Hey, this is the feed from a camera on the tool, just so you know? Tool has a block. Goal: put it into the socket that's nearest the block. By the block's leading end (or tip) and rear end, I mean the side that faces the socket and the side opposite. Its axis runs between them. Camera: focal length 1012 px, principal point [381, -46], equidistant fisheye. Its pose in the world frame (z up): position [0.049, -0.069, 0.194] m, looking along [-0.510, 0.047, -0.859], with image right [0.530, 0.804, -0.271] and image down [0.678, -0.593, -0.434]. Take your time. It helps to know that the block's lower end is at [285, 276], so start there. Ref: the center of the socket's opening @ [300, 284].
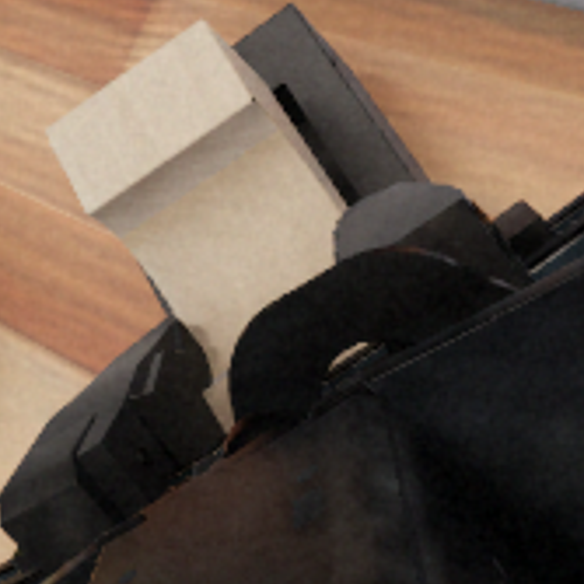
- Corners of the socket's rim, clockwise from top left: [139, 187], [284, 82], [492, 388], [321, 501]
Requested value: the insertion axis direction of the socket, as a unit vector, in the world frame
[0.00, 0.00, -1.00]
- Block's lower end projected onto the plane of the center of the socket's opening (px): [299, 282]
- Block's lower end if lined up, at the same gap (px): [286, 278]
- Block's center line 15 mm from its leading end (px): [255, 263]
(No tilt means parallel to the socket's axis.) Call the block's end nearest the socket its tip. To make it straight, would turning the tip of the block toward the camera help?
Yes
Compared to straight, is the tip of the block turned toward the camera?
No
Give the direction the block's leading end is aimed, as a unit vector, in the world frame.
[-0.06, -0.05, -1.00]
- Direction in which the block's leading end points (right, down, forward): [0.20, 0.42, 0.88]
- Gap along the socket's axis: 6.4 mm
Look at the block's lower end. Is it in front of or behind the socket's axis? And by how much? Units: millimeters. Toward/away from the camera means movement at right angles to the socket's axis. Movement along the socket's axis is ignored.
0.3 mm behind
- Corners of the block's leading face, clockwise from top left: [127, 176], [264, 80], [469, 382], [311, 485]
